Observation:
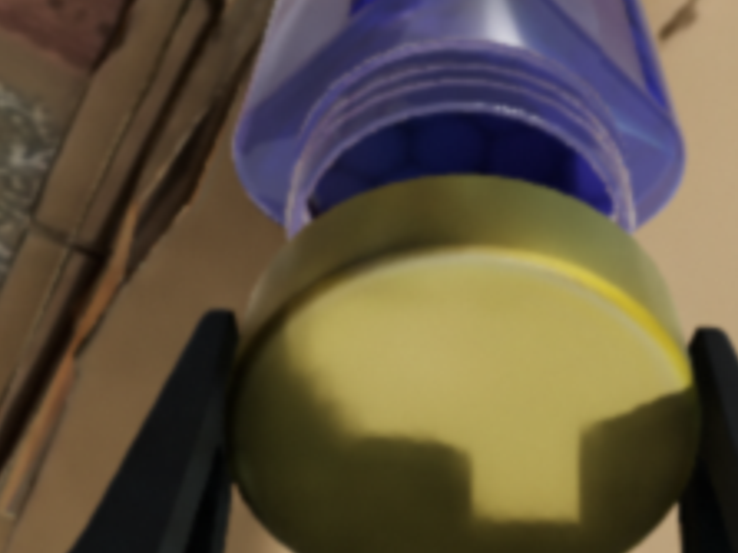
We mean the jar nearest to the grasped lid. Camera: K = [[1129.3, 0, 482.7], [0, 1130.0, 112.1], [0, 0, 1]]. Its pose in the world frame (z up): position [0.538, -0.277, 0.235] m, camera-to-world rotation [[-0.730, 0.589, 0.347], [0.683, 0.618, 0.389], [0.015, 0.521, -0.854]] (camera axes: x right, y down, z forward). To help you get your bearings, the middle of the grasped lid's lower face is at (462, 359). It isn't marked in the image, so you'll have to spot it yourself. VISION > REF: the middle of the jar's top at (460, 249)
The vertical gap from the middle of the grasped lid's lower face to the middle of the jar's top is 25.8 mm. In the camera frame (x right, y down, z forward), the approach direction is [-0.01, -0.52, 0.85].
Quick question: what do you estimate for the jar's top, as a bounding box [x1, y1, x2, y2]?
[288, 102, 630, 374]

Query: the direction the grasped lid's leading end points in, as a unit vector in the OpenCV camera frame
[-0.02, -0.48, 0.88]

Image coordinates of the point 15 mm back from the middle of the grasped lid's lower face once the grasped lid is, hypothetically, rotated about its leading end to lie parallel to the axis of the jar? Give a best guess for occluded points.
(462, 448)

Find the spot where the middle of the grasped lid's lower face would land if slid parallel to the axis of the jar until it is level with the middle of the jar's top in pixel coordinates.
(462, 237)

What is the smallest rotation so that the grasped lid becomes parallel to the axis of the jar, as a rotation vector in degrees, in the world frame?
[-2, 2, 0]

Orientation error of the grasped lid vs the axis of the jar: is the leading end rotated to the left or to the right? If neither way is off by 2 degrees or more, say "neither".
neither

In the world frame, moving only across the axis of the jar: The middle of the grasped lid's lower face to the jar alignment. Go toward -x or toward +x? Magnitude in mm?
+x, 2 mm

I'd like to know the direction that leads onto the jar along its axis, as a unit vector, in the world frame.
[0.00, 0.00, -1.00]

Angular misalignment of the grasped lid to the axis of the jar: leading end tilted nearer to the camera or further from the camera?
further

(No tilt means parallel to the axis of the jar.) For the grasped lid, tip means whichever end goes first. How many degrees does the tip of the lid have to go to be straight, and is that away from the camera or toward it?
3°, toward the camera

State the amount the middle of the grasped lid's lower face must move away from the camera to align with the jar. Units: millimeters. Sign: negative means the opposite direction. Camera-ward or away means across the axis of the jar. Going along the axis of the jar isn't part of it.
2
